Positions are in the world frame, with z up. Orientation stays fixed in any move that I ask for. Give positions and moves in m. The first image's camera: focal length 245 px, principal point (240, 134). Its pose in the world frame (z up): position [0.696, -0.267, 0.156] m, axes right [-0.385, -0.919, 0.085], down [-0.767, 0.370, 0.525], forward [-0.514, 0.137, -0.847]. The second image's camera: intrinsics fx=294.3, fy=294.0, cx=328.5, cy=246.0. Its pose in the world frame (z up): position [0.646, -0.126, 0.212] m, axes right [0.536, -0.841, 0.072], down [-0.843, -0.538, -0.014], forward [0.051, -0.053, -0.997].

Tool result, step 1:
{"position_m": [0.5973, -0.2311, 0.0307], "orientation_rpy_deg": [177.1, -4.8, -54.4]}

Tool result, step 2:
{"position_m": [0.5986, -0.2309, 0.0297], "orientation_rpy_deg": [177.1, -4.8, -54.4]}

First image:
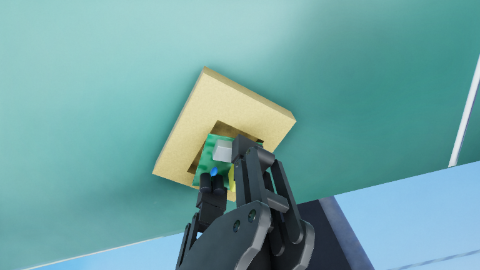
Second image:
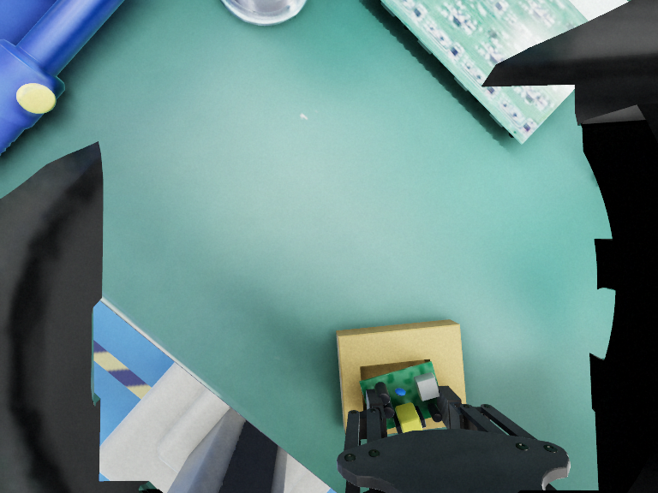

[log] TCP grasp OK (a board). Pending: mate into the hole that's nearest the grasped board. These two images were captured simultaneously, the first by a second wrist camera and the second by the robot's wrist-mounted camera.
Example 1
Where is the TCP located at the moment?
[0.5986, -0.2309, 0.0297]

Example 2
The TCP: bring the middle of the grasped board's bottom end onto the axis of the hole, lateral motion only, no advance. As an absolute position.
[0.5984, -0.2305, 0.0297]

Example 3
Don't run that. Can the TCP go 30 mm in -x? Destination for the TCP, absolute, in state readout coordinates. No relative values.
[0.5686, -0.2309, 0.0297]
